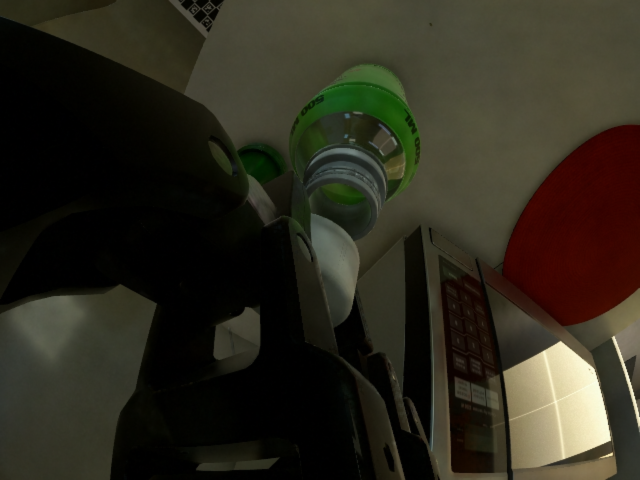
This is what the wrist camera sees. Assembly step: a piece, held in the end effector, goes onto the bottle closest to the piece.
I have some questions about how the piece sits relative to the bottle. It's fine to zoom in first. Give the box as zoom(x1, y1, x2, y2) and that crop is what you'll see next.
zoom(230, 120, 440, 330)
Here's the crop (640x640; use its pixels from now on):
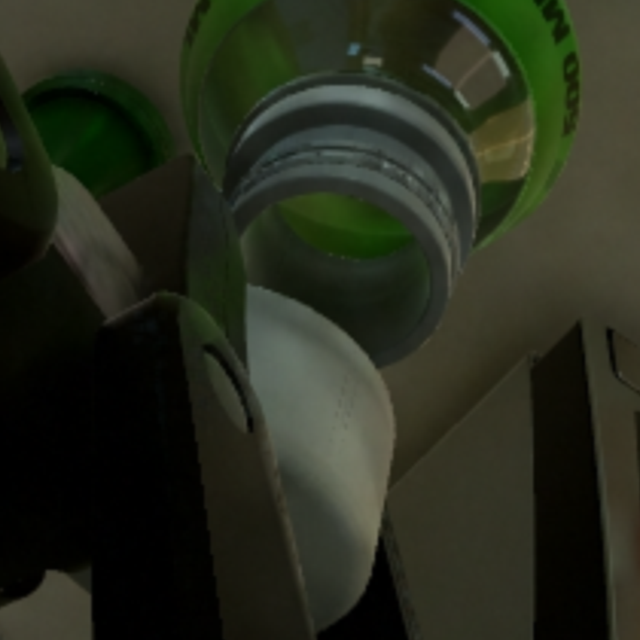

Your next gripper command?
Shift the piece 5.2 mm to the right and 4.4 mm toward the viewer. Then guide it straight on.
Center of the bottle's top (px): x=330, y=282
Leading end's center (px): x=236, y=408
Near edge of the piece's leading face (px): x=271, y=283
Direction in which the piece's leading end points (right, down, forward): [0.21, -0.63, 0.75]
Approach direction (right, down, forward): [0.20, -0.62, 0.76]

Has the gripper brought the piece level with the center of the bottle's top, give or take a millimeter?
No
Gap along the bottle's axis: 17.8 mm
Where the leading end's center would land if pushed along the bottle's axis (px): x=274, y=300
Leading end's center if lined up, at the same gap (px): x=301, y=391
